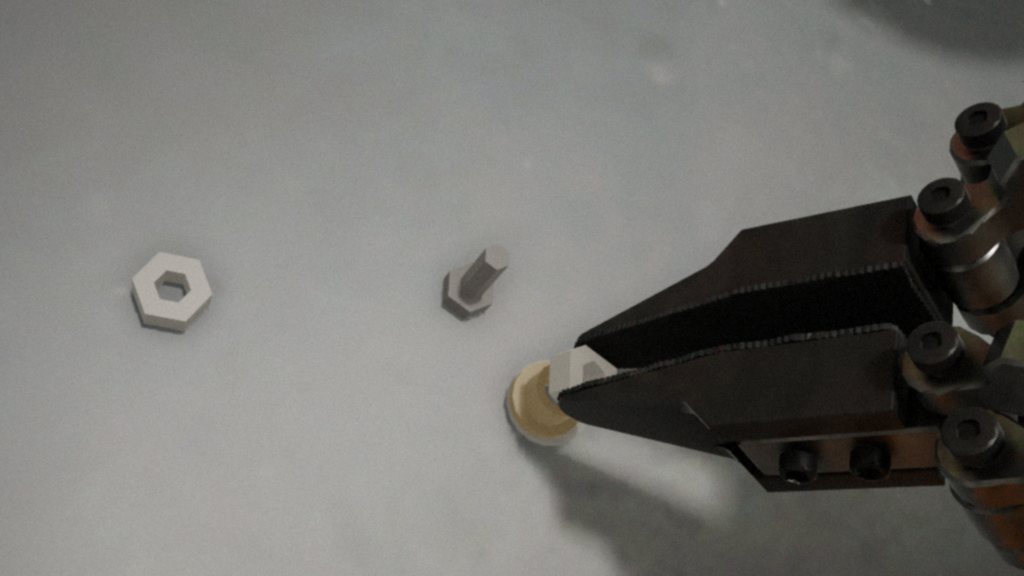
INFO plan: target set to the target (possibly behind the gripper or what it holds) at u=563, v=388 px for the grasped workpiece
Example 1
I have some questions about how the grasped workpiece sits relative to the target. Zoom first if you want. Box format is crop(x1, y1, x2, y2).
crop(500, 330, 620, 450)
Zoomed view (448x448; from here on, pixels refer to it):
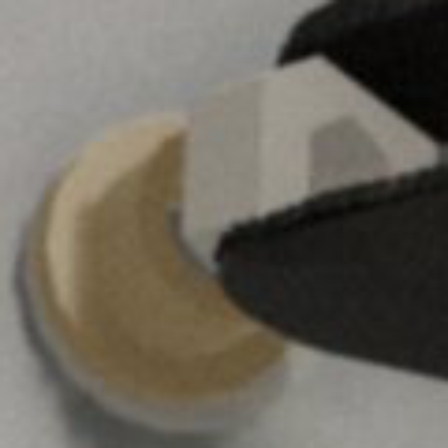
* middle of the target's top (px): (235, 218)
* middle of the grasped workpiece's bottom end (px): (272, 198)
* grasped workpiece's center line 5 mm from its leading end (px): (350, 176)
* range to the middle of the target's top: 18.6 cm
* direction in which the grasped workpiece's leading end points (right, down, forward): [-0.66, 0.26, 0.70]
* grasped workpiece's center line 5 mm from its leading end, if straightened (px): (315, 168)
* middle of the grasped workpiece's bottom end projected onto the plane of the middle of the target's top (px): (233, 225)
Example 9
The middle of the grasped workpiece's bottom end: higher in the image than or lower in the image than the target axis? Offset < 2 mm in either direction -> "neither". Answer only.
neither
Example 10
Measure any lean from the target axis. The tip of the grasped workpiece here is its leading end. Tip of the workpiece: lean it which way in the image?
Right
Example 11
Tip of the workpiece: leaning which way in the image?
Left
